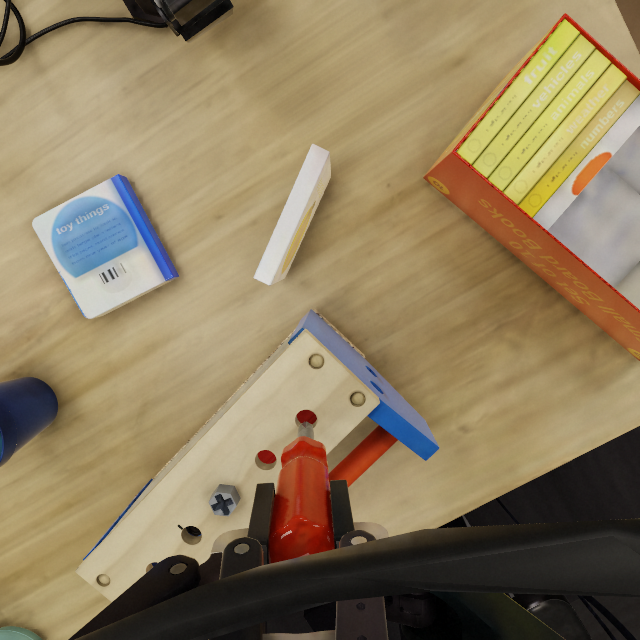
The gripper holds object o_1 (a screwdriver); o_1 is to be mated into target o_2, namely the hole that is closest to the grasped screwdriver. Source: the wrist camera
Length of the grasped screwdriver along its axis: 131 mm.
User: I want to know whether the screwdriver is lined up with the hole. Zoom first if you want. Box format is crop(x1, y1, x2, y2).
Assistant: crop(240, 390, 340, 490)
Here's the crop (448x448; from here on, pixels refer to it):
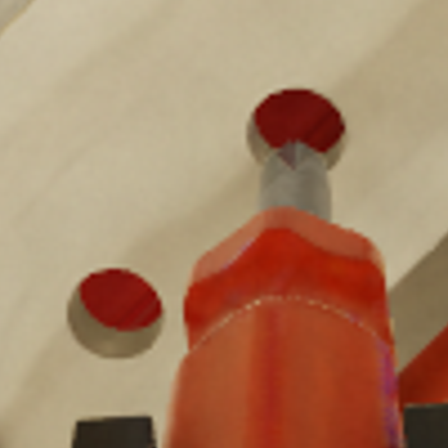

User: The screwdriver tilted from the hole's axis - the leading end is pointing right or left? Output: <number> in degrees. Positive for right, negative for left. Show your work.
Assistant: Leading end at (295, 154)
50 mm back along its center line: (291, 298)
If it were straight, that would be at (265, 318)
The difference has a component of 22.2 px right
At about 8.38 px/mm, that's 22.2 / 8.38 = 2.6 mm
Its tail end leans asin(2.6 / 50) = 3° that way, so its leading end points left
Answer: -3

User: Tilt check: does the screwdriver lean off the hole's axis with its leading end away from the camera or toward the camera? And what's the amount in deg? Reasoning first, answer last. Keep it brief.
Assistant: If it were straight, the screwdriver would be seen about 23° from end-on
It's seen about 20° from end-on
Its tail end leans 23 - 20 = 3° toward the camera, so its leading end points away from the camera
Answer: 3 degrees away

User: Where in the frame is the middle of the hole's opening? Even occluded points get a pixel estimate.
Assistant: (296, 135)

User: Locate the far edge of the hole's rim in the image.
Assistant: (287, 181)

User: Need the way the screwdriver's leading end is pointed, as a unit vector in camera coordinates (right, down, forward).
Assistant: [-0.02, -0.10, 0.99]

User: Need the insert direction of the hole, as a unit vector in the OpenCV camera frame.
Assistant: [0.04, -0.15, 0.99]

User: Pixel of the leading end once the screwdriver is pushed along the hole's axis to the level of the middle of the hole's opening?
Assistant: (300, 129)
